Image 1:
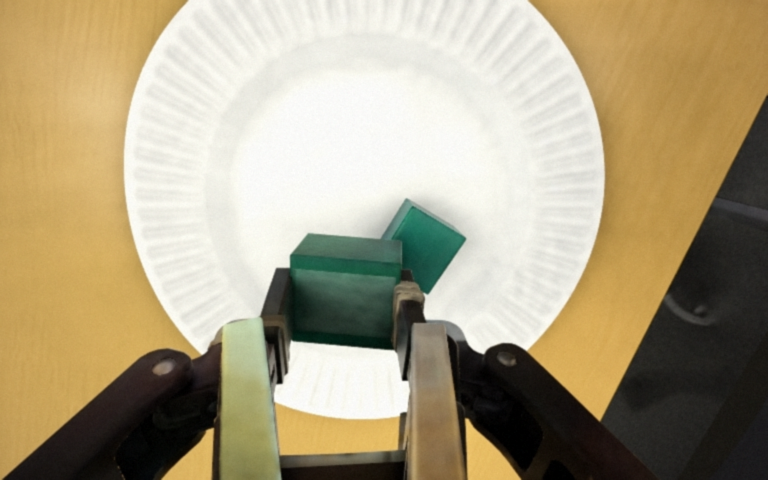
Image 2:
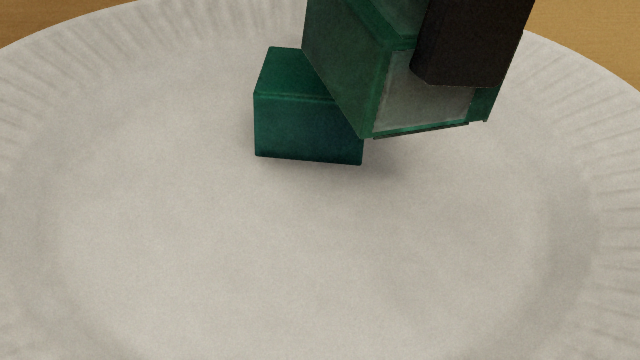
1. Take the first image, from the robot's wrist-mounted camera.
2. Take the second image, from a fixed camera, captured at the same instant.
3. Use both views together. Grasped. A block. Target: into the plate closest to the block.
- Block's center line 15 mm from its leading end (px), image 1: (348, 290)
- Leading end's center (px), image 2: (390, 86)
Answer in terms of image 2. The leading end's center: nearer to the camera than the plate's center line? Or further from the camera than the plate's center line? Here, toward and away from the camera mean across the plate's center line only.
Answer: Further
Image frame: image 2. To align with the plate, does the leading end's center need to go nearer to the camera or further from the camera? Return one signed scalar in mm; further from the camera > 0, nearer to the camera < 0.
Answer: -6.4
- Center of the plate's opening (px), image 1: (364, 214)
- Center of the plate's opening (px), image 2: (303, 164)
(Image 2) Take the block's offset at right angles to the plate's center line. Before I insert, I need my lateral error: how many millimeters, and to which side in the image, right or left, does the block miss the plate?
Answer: 22.2 mm, right
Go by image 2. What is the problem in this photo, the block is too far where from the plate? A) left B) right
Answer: B
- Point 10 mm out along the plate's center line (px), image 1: (365, 219)
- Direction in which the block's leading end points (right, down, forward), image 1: [0.05, -0.32, 0.94]
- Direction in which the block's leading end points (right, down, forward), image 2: [-0.14, 0.72, 0.68]
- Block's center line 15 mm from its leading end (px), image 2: (403, 37)
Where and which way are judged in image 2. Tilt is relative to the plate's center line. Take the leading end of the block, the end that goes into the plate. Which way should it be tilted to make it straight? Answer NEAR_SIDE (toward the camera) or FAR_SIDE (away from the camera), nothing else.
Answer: NEAR_SIDE
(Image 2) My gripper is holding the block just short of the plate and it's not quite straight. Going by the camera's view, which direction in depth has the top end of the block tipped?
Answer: Toward the camera
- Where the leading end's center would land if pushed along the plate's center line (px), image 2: (380, 157)
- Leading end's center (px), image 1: (353, 275)
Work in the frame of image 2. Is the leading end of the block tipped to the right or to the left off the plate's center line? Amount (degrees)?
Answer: 6 degrees left
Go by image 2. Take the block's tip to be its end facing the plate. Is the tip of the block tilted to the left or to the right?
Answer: The tip is tilted to the left.
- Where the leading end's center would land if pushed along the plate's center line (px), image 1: (354, 257)
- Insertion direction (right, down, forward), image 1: [-0.06, -0.28, 0.96]
